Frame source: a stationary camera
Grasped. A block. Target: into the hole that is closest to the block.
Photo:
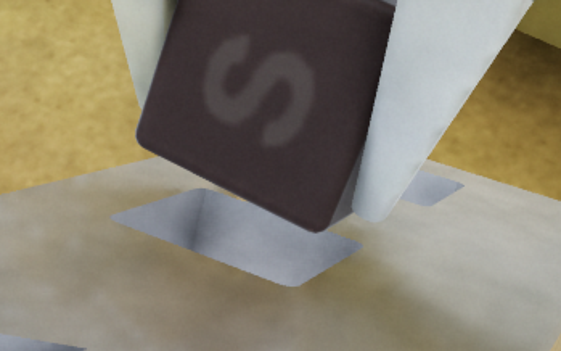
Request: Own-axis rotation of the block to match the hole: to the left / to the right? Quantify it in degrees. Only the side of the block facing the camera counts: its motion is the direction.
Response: 3° left
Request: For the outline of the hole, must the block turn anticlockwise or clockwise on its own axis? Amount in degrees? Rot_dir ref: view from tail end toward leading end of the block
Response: 3° clockwise
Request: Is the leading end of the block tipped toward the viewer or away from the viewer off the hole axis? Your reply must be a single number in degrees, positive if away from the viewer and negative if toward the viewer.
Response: 3
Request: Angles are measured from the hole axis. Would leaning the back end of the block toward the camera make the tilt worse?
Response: Yes
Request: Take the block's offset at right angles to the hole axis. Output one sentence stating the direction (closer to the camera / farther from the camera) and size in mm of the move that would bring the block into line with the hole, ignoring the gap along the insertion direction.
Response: Move it 6 mm farther from the camera.
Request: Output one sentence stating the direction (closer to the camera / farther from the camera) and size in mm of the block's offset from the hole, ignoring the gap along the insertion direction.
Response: The block is 6 mm closer to the camera.
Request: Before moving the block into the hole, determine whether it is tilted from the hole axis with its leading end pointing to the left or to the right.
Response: Left
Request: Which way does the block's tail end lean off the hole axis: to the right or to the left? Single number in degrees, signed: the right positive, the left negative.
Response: 8
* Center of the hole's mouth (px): (242, 231)
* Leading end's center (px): (261, 174)
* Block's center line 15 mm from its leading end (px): (297, 82)
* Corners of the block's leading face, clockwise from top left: (127, 144), (216, 121), (380, 200), (318, 241)
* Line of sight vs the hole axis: 73°
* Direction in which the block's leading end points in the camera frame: [-0.33, 0.84, 0.42]
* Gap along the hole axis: 1.1 cm
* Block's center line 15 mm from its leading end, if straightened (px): (284, 77)
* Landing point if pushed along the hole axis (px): (245, 243)
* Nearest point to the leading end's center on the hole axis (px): (257, 164)
